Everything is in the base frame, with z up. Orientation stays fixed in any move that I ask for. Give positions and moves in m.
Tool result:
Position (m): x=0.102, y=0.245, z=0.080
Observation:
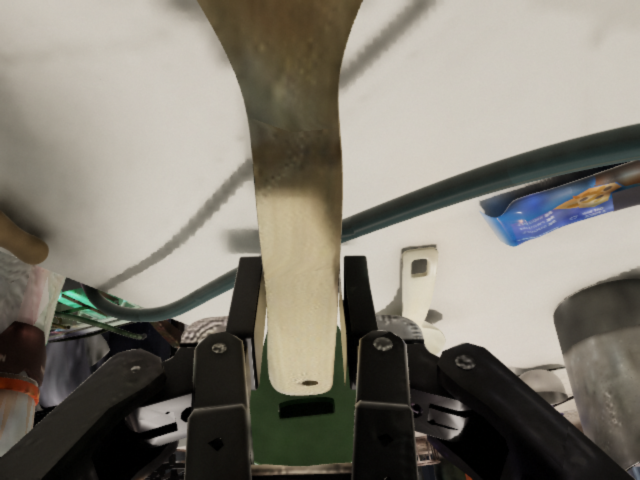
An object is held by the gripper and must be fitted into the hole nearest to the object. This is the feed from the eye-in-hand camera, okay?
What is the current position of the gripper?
x=0.102, y=0.245, z=0.080
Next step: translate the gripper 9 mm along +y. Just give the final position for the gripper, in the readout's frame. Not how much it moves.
x=0.102, y=0.254, z=0.080
